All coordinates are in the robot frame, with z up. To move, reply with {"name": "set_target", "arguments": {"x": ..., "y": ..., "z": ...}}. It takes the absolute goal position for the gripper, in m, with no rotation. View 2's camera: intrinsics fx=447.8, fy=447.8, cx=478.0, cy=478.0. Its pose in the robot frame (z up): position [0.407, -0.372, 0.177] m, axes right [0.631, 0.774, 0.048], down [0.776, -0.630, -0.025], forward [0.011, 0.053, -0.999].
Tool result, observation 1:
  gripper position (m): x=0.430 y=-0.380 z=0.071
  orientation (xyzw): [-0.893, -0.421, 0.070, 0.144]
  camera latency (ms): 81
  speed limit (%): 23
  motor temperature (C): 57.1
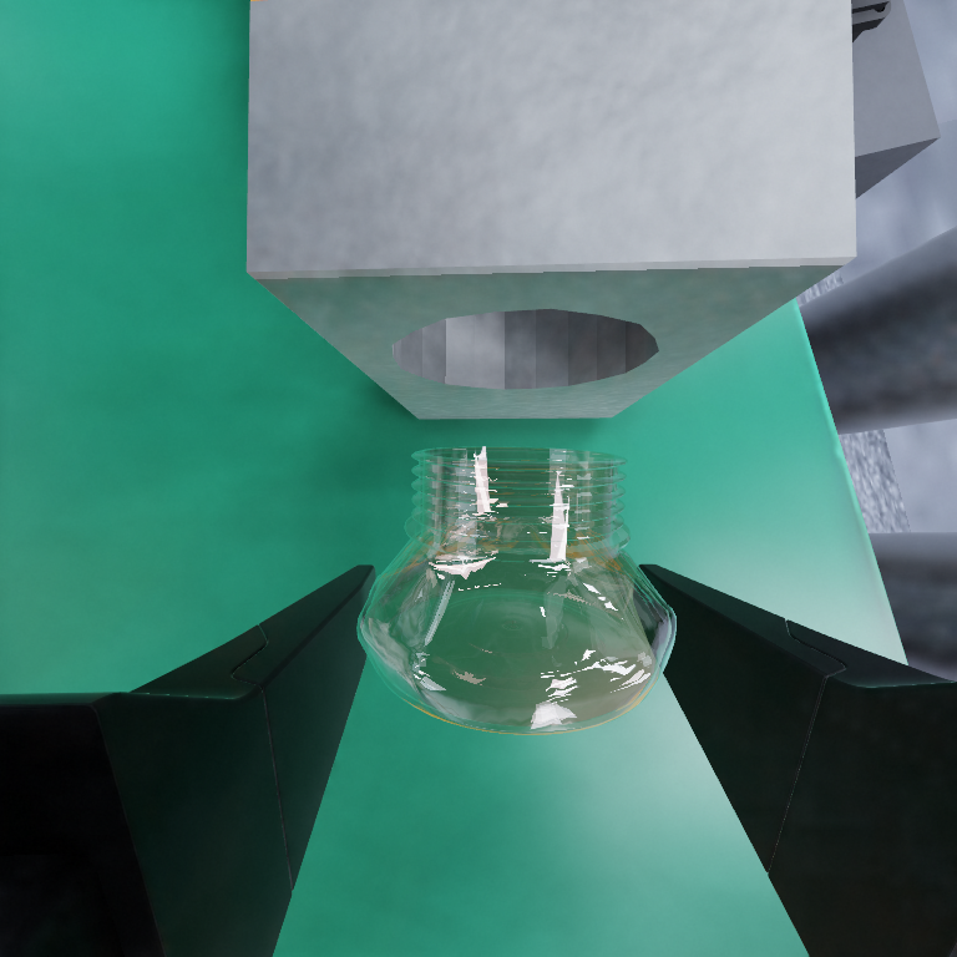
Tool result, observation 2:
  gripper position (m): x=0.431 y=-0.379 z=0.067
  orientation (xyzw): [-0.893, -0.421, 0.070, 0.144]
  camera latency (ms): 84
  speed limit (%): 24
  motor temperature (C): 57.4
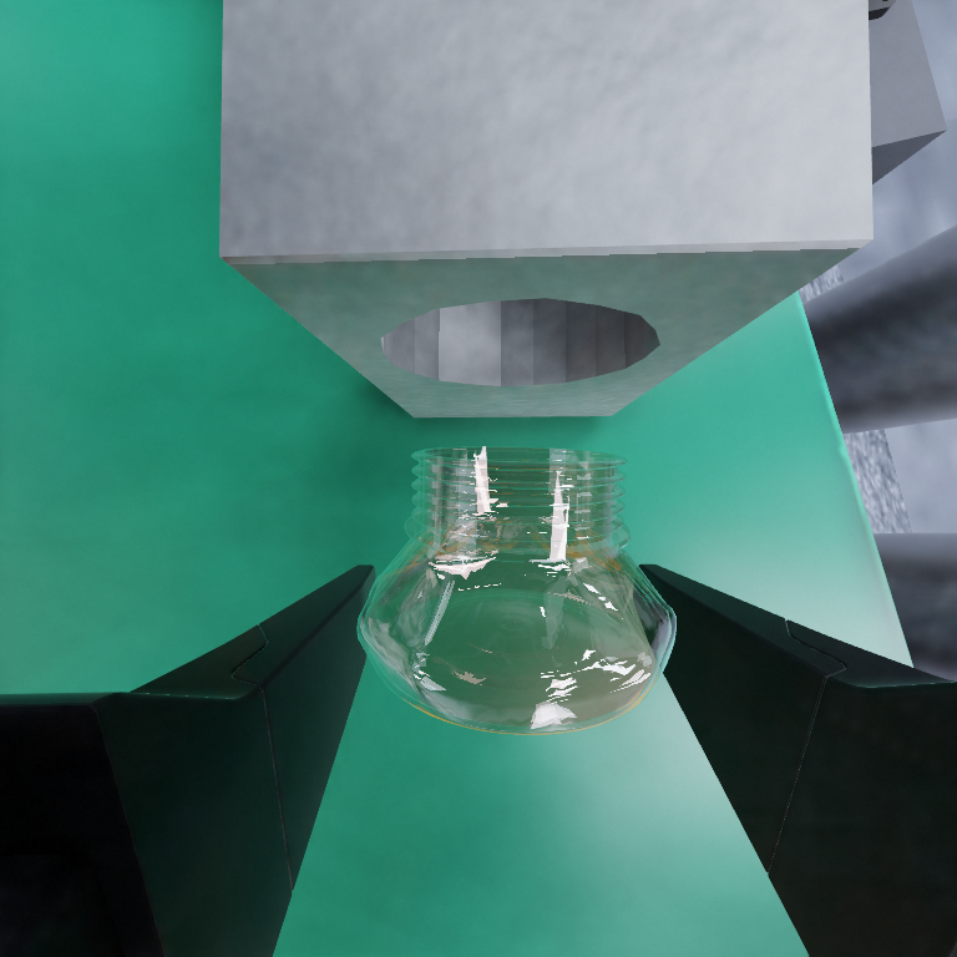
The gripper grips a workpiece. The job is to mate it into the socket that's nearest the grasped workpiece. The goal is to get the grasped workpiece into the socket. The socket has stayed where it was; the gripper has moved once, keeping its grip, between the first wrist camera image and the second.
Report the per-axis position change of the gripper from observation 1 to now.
x=0.001 y=0.001 z=-0.004

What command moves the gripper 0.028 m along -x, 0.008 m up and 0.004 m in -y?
{"name": "set_target", "arguments": {"x": 0.403, "y": -0.383, "z": 0.075}}
